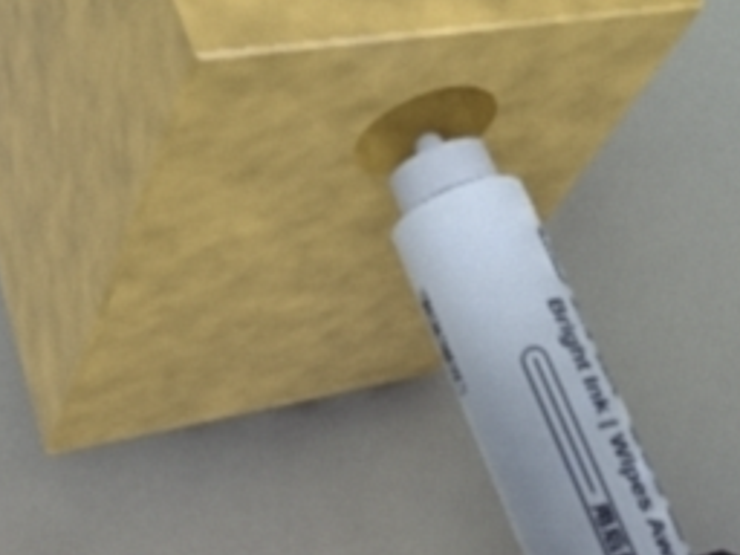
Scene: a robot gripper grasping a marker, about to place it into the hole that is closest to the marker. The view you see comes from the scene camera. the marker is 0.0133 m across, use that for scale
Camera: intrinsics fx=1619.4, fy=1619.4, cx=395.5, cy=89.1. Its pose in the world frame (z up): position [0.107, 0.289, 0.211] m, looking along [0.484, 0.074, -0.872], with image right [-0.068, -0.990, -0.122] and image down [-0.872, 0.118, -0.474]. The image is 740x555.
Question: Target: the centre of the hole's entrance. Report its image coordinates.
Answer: (425, 132)

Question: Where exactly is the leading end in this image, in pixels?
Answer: (424, 135)

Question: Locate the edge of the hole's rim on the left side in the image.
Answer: (355, 163)

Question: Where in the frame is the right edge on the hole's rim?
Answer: (496, 101)

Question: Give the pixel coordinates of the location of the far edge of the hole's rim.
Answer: (439, 163)

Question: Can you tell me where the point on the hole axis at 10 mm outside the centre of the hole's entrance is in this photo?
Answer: (462, 216)

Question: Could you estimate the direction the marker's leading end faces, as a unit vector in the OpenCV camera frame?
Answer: [-0.37, -0.85, 0.37]

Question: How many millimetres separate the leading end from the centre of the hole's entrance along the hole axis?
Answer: 2.4 mm

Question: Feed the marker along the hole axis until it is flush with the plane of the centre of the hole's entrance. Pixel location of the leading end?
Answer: (415, 115)

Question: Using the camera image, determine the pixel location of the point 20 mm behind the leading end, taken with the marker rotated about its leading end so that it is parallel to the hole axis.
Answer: (503, 314)

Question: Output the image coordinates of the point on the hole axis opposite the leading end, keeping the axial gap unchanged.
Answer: (434, 151)

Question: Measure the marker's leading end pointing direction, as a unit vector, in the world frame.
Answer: [0.95, 0.29, 0.12]

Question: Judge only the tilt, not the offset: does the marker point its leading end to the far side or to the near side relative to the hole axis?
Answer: Near side

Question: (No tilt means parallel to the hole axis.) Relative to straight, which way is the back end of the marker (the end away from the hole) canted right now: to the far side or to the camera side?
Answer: Far side

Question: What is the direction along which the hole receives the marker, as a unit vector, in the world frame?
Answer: [0.96, 0.29, 0.00]

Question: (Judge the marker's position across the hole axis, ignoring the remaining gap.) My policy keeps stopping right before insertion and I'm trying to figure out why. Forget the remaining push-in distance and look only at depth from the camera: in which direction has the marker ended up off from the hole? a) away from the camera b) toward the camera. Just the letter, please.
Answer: b

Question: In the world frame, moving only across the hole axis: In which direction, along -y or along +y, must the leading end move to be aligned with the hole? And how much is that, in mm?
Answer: 0.6 mm -y
